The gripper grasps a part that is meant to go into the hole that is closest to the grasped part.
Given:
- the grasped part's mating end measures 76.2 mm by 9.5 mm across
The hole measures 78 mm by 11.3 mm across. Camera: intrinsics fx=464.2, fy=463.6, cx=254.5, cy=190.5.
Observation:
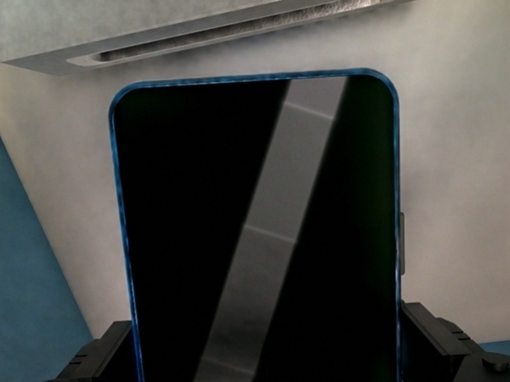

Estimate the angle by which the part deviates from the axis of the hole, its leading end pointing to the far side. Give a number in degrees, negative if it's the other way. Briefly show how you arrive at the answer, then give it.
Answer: Leading end at [250, 74]
50 mm back along its center line: [261, 257]
If it were straight, that would be at [283, 257]
The difference has a component of 2.7 px to the far side
At about 0.9 px/mm, that's 2.7 / 0.9 = 3.0 mm
Its rear end leans asin(3.0 / 50) = 3° that way, so its leading end points to the near side
Answer: -3
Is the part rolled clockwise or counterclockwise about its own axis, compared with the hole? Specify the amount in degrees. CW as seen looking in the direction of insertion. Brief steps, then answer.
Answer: Across its leading end, its midline runs from [124, 82] to [376, 65]
Matched to the hole, that would run from [128, 83] to [378, 64]
So it's rolled about 5° clockwise
Answer: Clockwise, 5 deg
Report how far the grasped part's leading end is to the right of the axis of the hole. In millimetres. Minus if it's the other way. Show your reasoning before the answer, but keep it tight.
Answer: Leading end at [250, 74], hole at [233, 29]
Gap along the axis ≈ 12.0 mm
Pushed straight in, it lands at [241, 27]
Its miss has a component of 8.0 px right
Scale that way ≈ 3.85 px/mm
Offset = 8.0 / 3.85 = 2.1 mm
Answer: +2.1
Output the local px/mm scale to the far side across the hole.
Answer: 1.0
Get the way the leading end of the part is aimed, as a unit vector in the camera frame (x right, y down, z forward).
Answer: [-0.06, -0.98, -0.16]
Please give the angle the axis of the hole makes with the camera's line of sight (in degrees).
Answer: 76 deg
